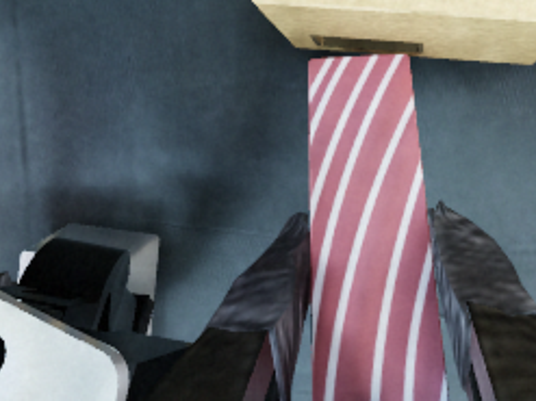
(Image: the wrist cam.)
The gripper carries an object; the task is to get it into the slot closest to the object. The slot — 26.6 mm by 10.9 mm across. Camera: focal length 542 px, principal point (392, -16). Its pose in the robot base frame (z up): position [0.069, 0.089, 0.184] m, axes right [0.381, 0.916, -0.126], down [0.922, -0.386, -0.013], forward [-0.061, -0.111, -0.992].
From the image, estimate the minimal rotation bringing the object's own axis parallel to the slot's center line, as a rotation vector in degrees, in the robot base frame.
[10, 12, -11]
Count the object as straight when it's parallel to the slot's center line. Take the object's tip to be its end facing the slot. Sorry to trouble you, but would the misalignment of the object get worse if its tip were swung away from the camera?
Yes
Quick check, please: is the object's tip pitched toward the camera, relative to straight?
No
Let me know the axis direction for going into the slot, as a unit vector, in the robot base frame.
[-0.85, 0.40, -0.33]
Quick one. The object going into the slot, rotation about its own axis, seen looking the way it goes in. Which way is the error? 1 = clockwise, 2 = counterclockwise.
1
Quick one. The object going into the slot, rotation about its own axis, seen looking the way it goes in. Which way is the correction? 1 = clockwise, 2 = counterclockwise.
2
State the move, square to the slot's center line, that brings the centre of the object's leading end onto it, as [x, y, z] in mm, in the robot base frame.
[1.3, 0.9, -2.3]
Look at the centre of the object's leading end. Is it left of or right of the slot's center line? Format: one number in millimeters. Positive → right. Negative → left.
-1.8
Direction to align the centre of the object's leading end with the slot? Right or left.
right
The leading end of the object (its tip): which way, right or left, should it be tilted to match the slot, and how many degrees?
Right, 9°
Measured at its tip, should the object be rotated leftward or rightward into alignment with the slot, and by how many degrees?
Rightward, 9°
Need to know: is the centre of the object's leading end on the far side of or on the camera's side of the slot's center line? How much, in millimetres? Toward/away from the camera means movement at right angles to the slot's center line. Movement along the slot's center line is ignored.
Hard to tell from this view: somewhere between 9.0 mm to the camera's side and 3.0 mm to the far side. A closer look or another angle would help.
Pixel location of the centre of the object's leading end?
(359, 63)
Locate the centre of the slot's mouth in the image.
(367, 44)
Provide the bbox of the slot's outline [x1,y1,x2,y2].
[314, 35, 418, 52]
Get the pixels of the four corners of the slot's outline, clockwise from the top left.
(314, 35), (417, 43), (418, 52), (322, 45)
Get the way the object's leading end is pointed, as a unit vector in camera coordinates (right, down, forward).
[-0.09, -0.81, 0.57]
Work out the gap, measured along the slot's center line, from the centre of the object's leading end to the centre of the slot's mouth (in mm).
5.6 mm
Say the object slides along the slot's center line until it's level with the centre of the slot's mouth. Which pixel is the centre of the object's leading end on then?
(361, 41)
